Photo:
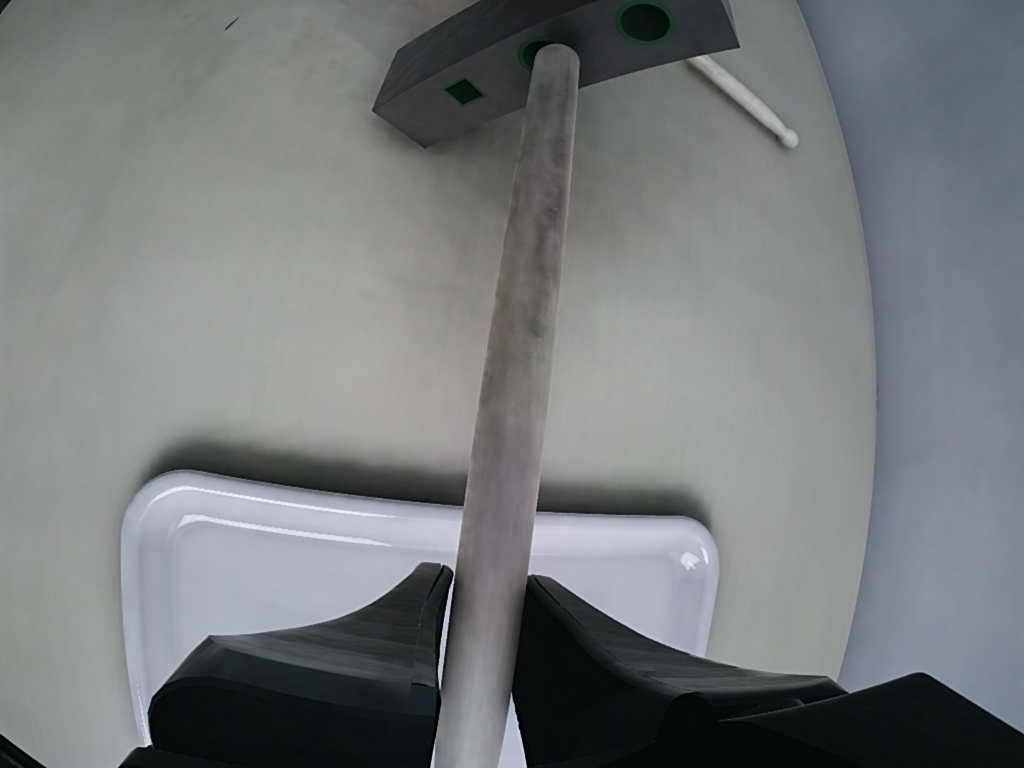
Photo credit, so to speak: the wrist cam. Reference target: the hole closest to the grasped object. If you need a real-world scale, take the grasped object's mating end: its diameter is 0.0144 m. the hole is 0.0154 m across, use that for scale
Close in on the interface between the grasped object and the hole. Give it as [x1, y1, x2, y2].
[420, 0, 650, 230]
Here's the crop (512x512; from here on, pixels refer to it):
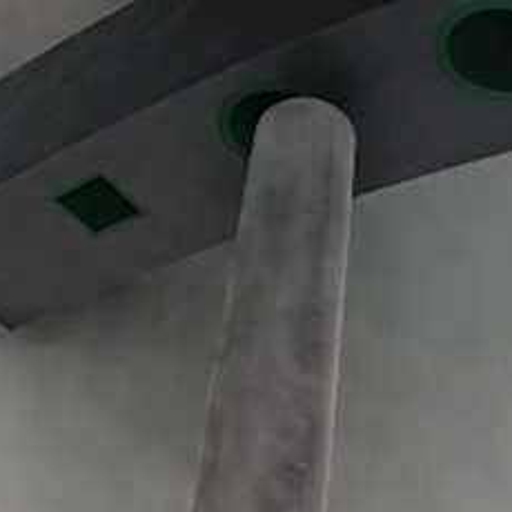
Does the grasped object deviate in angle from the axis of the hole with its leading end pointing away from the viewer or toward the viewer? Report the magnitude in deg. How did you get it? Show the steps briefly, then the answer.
If it were straight, the grasped object would be seen about 40° from end-on
It's seen about 35° from end-on
Its back end leans 40 - 35 = 5° toward the viewer, so its leading end points away from the viewer
Final answer: 5° away
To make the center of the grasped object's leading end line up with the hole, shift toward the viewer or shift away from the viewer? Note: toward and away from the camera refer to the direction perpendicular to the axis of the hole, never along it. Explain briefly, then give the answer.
Leading end at (306, 128), hole at (278, 127)
Gap along the axis ≈ 6.5 mm
Pushed straight in, it lands at (310, 102)
Its miss has a component of 29.2 px toward the viewer
Scale that way ≈ 4.7 px/mm
Offset = 29.2 / 4.7 = 6.2 mm
Final answer: away
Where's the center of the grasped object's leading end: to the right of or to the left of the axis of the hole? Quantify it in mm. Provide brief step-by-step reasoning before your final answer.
Leading end at (306, 128), hole at (278, 127)
Gap along the axis ≈ 6.5 mm
Pushed straight in, it lands at (310, 102)
Its miss has a component of 27.7 px to the right
Scale that way ≈ 6.65 px/mm
Offset = 27.7 / 6.65 = 4.2 mm
Final answer: 4.2 mm right
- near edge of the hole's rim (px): (283, 91)
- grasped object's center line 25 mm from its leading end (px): (293, 232)
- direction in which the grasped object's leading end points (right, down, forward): [0.13, -0.96, 0.26]
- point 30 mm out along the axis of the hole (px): (254, 259)
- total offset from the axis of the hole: 7.5 mm
